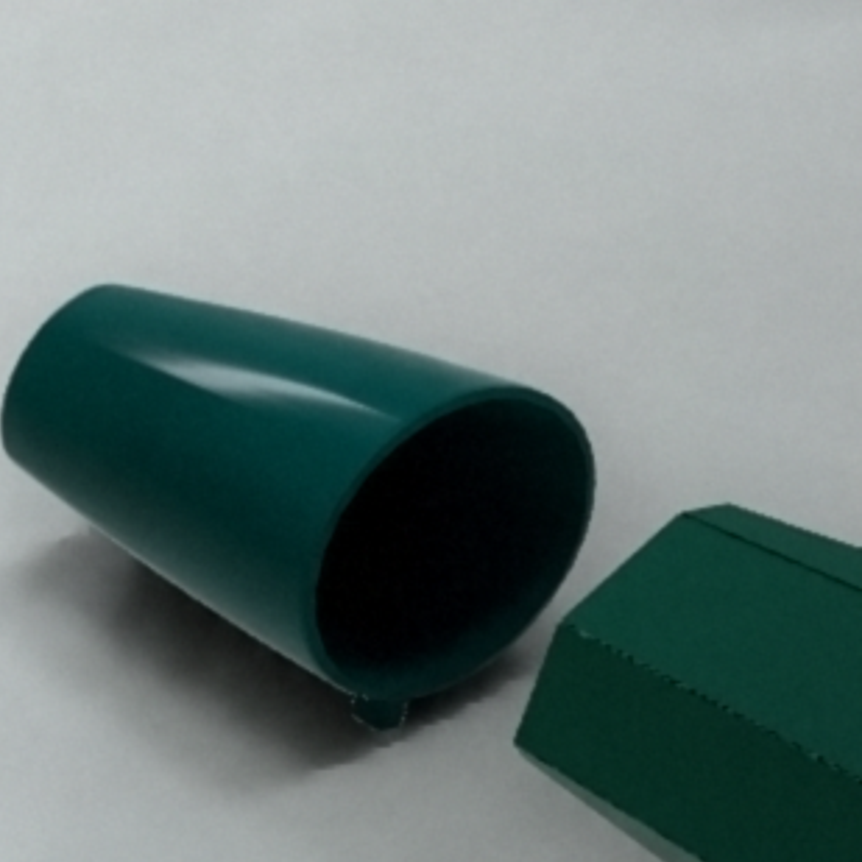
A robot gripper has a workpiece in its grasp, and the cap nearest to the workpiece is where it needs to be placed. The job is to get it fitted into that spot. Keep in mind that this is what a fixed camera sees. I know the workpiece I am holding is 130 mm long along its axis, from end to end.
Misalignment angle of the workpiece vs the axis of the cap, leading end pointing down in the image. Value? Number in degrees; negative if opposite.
-2.4
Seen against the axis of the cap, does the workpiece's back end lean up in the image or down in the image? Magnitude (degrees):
2.4° down
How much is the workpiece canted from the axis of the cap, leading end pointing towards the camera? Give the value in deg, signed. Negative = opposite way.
2.7
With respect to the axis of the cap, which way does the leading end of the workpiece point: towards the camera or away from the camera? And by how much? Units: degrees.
2.7° towards
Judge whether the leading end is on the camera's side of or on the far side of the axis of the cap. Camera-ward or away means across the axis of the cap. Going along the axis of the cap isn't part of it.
Camera's side
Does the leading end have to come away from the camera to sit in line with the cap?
Yes
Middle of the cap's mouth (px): (448, 551)
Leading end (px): (672, 655)
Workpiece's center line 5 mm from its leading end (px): (781, 711)
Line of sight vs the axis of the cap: 50.3°
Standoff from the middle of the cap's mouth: 18 mm
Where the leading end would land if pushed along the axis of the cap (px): (375, 519)
